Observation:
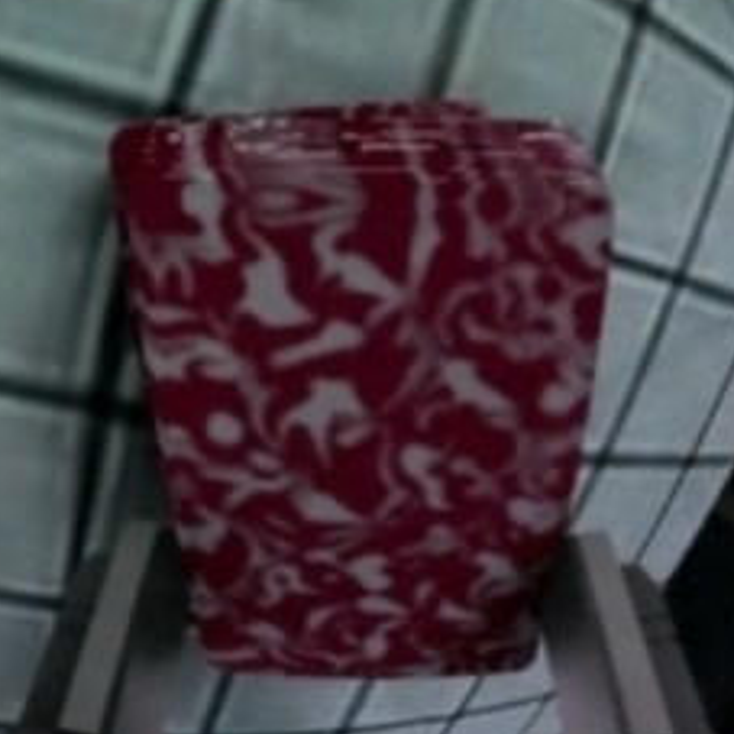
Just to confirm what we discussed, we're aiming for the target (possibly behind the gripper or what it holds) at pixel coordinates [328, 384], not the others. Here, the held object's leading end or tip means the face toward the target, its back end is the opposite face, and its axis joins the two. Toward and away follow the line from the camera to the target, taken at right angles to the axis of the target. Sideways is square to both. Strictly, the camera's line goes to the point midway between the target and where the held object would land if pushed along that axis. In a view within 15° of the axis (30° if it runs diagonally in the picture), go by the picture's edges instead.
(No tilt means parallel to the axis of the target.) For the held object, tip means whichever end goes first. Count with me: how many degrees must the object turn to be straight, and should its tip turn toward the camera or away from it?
11.0 degrees, toward the camera.
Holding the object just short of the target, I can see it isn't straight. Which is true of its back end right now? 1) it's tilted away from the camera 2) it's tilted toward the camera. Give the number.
2
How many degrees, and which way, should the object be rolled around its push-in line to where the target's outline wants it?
1.6° counterclockwise.
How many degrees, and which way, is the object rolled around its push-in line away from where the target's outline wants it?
1.6° clockwise.
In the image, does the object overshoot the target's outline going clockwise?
Yes.
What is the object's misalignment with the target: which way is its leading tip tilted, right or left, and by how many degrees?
Right, 18.2 degrees
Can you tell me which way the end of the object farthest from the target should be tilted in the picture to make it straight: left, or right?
Right
